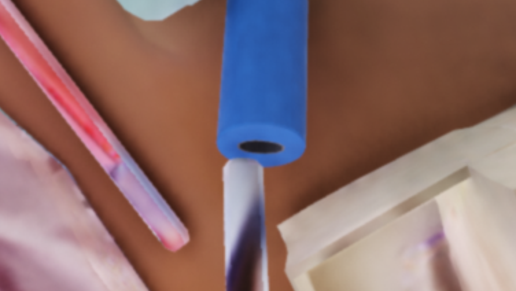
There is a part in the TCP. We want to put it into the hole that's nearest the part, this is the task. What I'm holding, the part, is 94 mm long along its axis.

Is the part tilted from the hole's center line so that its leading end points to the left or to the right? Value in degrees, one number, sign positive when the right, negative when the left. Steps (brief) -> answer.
Leading end at (242, 160)
20 mm back along its center line: (245, 244)
If it were straight, that would be at (238, 244)
The difference has a component of 7.1 px to the right
At about 4.64 px/mm, that's 7.1 / 4.64 = 1.5 mm
Its tail end leans asin(1.5 / 20) = 4° that way, so its leading end points to the left
Answer: -4
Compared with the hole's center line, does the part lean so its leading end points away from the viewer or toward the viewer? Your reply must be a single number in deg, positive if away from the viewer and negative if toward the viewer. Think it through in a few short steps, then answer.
If it were straight, the part would be seen about 63° from end-on
It's seen about 63° from end-on
Its tail end leans 63 - 63 = 0°
Answer: 0
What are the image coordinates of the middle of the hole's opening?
(261, 147)
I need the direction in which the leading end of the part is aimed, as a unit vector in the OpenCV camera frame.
[-0.02, -0.94, 0.33]
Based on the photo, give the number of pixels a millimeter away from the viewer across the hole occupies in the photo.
2.1
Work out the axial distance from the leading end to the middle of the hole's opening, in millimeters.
3.4 mm
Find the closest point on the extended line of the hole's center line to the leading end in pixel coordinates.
(260, 160)
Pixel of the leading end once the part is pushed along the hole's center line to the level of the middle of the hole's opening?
(243, 147)
